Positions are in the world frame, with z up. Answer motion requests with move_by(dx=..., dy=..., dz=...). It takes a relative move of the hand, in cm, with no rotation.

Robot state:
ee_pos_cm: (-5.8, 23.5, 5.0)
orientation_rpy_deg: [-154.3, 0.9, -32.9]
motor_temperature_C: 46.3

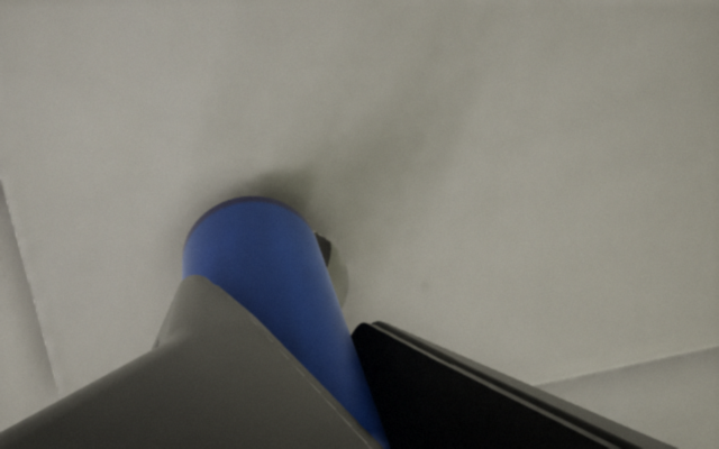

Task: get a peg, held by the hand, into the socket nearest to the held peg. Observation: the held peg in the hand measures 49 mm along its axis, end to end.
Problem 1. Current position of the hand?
(-5.8, 23.5, 5.0)

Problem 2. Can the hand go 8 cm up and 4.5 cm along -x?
move_by(dx=-4.5, dy=0.0, dz=8.0)

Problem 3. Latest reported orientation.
[-154.3, 0.9, -32.9]
